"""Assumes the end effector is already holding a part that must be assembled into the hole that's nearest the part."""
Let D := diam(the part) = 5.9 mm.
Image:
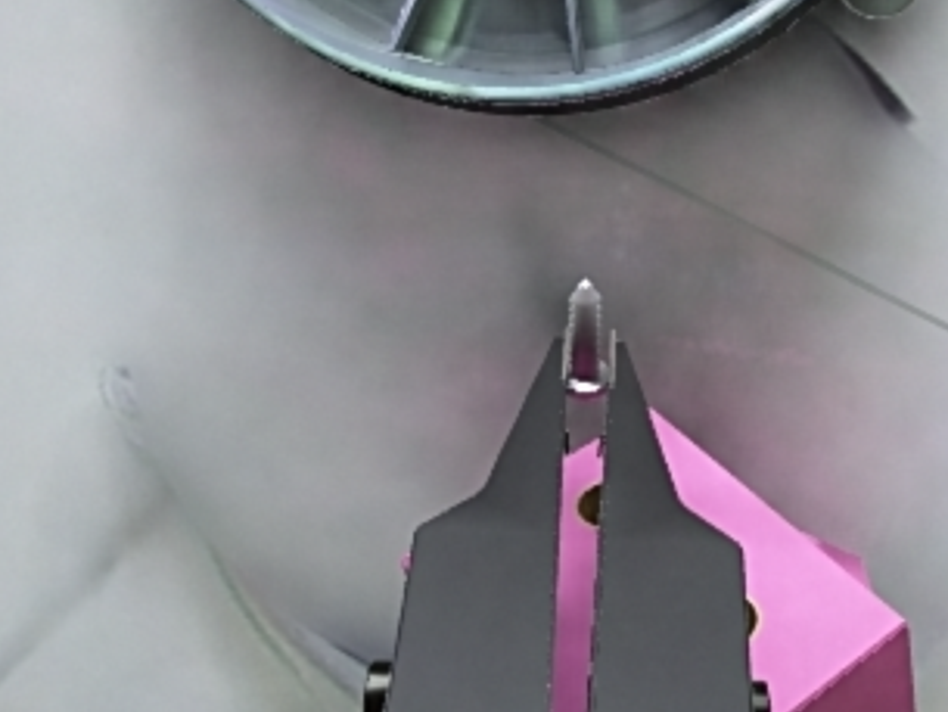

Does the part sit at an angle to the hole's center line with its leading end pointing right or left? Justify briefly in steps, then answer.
Leading end at (585, 389)
10 mm back along its center line: (585, 319)
If it were straight, that would be at (571, 318)
The difference has a component of 13.7 px right
At about 8.95 px/mm, that's 13.7 / 8.95 = 1.5 mm
Its rear end leans asin(1.5 / 10) = 9° that way, so its leading end points left
Answer: left
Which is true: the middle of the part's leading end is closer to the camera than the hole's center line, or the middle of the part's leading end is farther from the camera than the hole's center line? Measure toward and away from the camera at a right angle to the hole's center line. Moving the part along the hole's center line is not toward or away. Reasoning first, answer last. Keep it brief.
Leading end at (585, 389), hole at (606, 503)
Gap along the axis ≈ 14.1 mm
Pushed straight in, it lands at (604, 482)
Its miss has a component of 21.0 px farther from the camera
Scale that way ≈ 6.11 px/mm
Offset = 21.0 / 6.11 = 3.4 mm
Answer: farther
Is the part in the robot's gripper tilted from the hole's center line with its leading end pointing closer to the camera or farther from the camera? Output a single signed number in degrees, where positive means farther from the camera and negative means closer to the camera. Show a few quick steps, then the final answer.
If it were straight, the part would be seen about 51° from end-on
It's seen about 49° from end-on
Its rear end leans 51 - 49 = 2° closer to the camera, so its leading end points farther from the camera
Answer: 2
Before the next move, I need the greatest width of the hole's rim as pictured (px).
59 px
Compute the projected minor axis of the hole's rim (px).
42 px
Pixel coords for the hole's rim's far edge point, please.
(602, 482)
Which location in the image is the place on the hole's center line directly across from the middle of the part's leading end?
(587, 409)
